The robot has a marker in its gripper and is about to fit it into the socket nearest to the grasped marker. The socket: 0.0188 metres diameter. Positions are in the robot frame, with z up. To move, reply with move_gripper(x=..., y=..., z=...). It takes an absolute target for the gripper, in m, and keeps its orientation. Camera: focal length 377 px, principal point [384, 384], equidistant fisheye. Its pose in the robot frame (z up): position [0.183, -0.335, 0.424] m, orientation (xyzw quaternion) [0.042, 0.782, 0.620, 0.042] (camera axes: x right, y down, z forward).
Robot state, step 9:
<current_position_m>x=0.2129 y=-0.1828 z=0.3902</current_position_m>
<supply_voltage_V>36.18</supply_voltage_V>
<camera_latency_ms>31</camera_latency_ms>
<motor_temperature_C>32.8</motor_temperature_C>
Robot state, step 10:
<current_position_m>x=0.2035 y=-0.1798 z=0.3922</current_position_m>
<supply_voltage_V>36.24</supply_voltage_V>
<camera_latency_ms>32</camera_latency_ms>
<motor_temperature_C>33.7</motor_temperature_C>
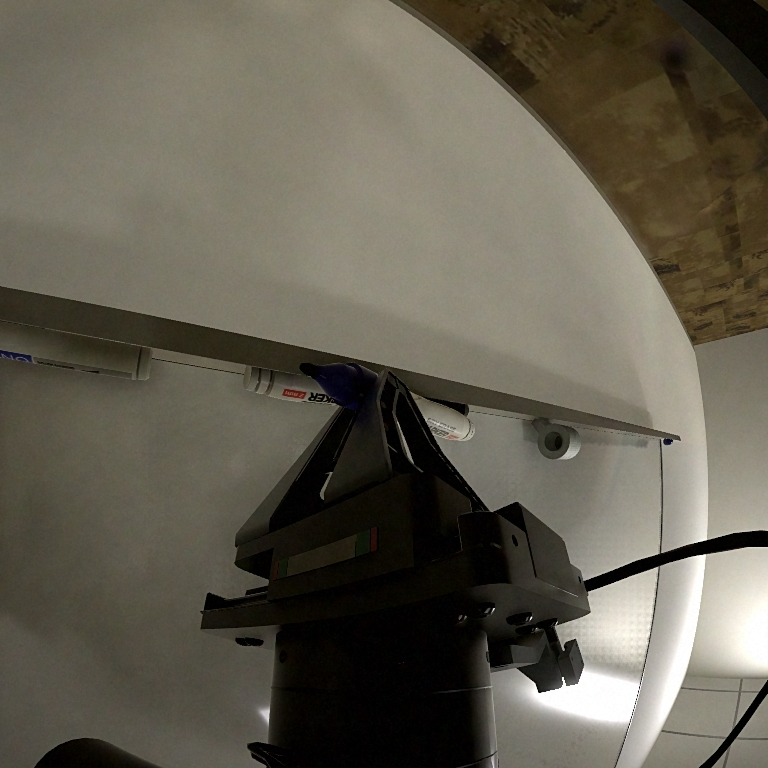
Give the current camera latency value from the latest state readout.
32 ms

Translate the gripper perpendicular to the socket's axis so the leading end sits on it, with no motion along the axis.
move_gripper(x=0.2036, y=-0.1797, z=0.3922)
